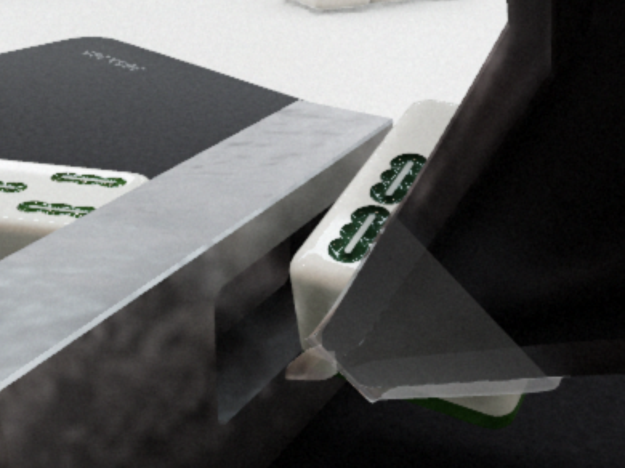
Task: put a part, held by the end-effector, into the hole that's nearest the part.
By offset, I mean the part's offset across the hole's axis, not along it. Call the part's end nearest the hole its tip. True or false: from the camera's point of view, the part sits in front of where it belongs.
False
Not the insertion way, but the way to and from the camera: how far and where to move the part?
2 mm closer to the camera
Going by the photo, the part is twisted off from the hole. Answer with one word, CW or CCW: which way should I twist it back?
CW
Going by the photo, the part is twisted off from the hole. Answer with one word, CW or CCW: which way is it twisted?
CCW
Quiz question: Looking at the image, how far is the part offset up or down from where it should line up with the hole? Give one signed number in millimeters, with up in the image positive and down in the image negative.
+13 mm
